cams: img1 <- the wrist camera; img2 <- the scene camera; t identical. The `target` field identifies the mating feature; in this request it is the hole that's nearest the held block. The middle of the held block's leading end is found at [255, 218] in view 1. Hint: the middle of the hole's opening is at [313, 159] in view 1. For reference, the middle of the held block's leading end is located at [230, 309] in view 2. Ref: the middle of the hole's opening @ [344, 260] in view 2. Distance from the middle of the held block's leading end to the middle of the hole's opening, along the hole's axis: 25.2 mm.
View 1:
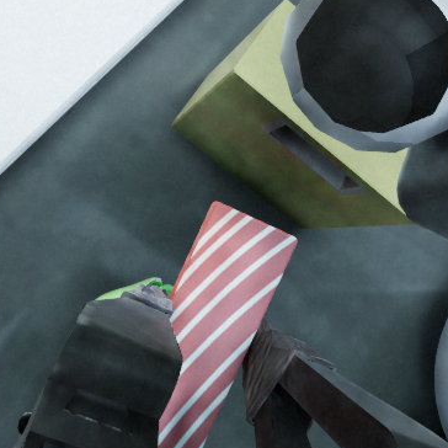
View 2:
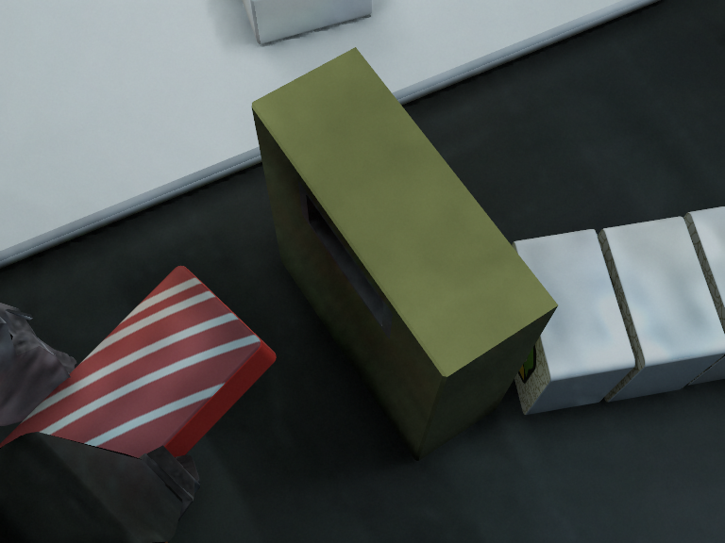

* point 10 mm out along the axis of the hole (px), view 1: [295, 185]
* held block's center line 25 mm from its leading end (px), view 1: [220, 296]
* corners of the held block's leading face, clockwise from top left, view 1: [213, 199], [216, 200], [299, 239], [291, 235]
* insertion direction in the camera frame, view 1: [0.56, -0.80, 0.20]
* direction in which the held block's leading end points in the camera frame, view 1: [0.42, -0.91, -0.02]
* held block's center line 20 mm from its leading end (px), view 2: [160, 381]
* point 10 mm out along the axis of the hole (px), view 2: [303, 285]
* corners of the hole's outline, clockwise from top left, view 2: [305, 193], [383, 304], [381, 326], [309, 222]
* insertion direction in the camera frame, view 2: [0.84, -0.50, 0.22]
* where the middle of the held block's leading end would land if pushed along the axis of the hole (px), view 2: [334, 248]
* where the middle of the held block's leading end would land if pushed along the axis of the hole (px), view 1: [301, 151]
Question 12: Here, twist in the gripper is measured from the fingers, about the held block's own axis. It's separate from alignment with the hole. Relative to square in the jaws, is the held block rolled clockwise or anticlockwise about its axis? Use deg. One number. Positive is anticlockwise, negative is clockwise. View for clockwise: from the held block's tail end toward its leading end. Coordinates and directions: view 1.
6
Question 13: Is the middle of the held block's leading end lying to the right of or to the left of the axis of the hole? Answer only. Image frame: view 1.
left
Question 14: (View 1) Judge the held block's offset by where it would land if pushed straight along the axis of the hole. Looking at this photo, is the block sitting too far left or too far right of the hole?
It's sitting too far left.
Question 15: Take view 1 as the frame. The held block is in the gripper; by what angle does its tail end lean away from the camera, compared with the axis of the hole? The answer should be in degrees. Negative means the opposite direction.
13
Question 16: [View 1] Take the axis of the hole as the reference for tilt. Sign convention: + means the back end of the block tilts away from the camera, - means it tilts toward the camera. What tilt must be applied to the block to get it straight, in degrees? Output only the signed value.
-13
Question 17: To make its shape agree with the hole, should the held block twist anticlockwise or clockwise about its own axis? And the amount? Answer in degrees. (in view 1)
7 degrees clockwise
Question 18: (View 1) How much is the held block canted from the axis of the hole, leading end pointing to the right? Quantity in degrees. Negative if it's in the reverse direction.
-9
